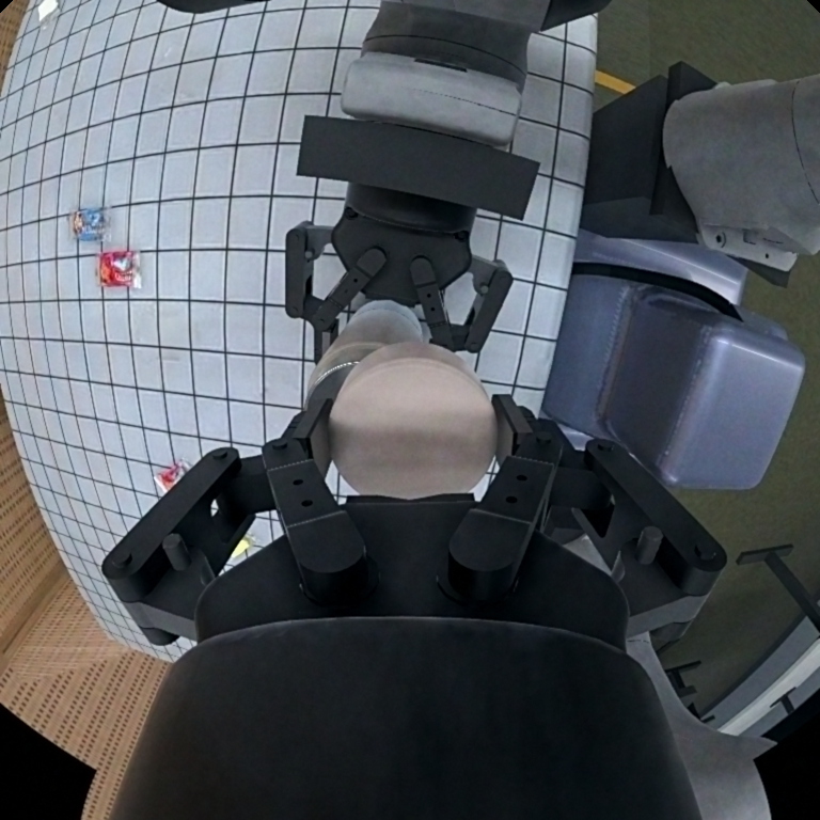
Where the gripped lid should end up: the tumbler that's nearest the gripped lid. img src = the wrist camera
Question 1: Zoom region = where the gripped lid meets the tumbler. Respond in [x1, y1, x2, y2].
[200, 190, 570, 560]
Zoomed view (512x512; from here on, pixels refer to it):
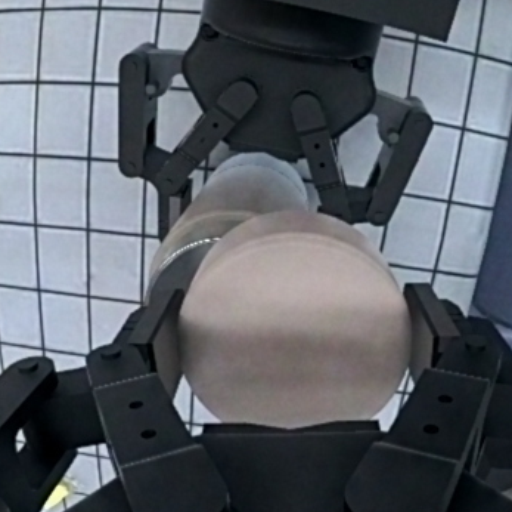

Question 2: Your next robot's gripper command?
Move the gripped lid 20.9 mm left and 9.9 mm to the far side. Then guide it straight on.
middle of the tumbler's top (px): (226, 319)
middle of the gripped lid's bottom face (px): (294, 311)
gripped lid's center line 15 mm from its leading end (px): (294, 333)
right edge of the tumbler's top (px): (313, 329)
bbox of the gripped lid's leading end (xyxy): [191, 210, 397, 399]
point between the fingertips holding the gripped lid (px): (294, 317)
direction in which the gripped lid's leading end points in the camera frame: [0.00, -0.40, 0.92]
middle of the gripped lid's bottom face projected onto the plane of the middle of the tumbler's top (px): (294, 299)
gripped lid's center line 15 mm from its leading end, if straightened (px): (294, 334)
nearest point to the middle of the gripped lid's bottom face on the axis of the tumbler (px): (223, 332)
